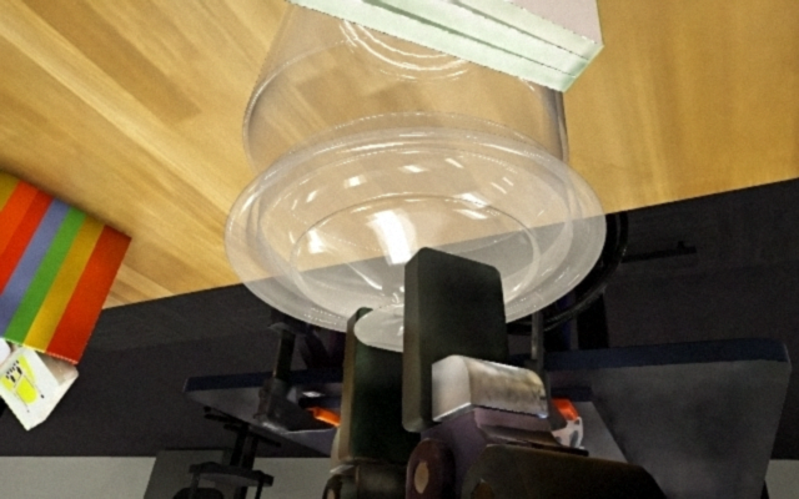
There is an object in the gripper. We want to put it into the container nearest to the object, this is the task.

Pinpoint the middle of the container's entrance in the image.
[402, 172]
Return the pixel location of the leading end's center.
[413, 227]
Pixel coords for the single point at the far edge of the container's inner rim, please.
[394, 252]
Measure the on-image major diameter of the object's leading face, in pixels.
324 px
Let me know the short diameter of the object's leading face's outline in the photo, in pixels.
191 px
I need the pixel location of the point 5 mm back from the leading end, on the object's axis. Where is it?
[413, 243]
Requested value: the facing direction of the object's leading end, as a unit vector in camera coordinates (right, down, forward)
[-0.01, -0.84, 0.54]
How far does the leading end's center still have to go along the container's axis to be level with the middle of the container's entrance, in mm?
17.0 mm
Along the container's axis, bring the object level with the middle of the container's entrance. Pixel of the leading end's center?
[418, 177]
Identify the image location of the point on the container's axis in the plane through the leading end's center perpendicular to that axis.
[395, 222]
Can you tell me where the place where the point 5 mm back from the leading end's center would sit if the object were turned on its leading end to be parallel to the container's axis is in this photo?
[411, 243]
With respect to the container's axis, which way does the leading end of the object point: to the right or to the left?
Left
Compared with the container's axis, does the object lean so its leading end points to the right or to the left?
Left
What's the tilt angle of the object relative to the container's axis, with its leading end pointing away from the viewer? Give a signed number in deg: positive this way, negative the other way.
1
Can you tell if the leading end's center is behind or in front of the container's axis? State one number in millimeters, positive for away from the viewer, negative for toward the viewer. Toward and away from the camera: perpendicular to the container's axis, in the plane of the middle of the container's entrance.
1.3
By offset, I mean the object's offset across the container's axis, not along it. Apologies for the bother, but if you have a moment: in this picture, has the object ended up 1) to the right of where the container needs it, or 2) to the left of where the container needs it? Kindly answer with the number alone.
1
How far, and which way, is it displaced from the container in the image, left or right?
4.7 mm right
